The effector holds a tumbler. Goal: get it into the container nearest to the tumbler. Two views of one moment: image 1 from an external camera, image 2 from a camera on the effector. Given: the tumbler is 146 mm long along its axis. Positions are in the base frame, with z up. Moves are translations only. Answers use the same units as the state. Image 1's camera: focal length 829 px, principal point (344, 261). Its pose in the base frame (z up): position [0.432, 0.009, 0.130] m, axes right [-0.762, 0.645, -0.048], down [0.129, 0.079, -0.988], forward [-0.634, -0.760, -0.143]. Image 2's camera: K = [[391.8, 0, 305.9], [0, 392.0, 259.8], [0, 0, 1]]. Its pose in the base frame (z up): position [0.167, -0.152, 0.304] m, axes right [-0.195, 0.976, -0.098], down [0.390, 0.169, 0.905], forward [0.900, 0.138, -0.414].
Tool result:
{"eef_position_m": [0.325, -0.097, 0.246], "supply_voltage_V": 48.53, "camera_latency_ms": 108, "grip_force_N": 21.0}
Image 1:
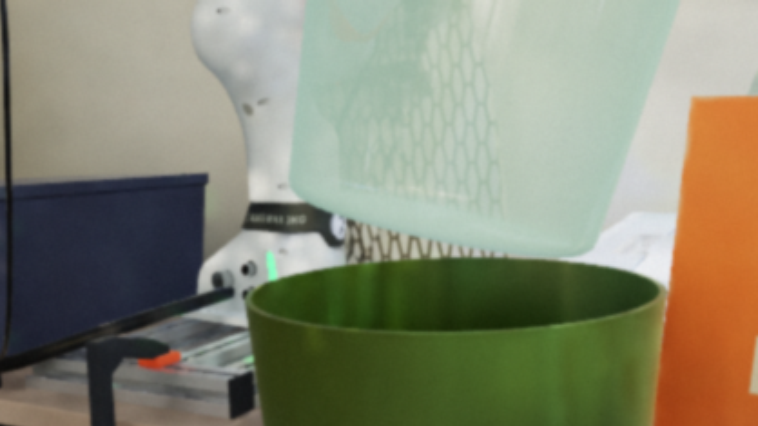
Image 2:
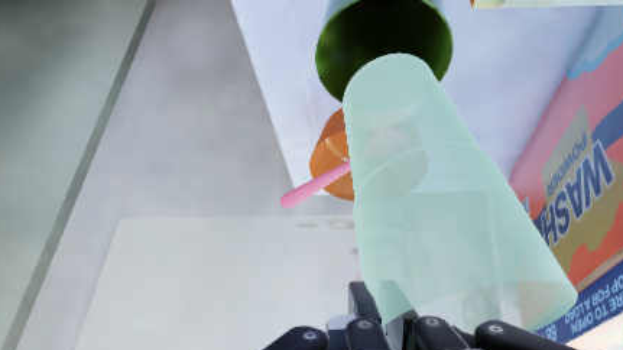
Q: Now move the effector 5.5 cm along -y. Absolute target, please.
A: [0.325, -0.152, 0.246]
